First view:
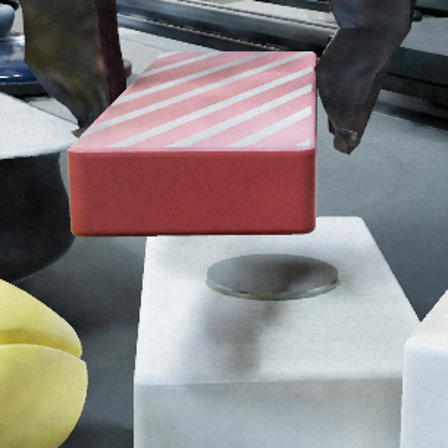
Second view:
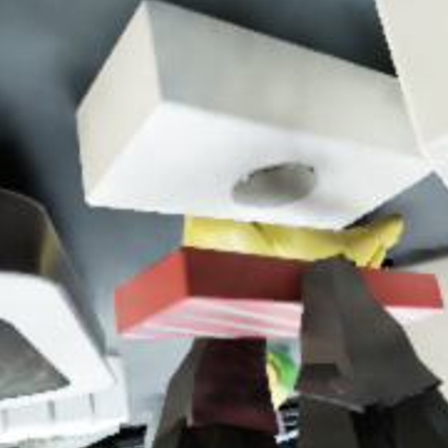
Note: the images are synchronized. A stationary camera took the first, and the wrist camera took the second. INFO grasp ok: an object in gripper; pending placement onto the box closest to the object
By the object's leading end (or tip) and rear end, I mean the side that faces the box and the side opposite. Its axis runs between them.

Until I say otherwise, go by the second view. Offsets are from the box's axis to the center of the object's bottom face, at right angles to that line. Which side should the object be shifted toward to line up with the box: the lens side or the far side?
the lens side
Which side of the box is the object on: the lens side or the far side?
the far side
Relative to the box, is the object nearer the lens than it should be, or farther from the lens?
Farther
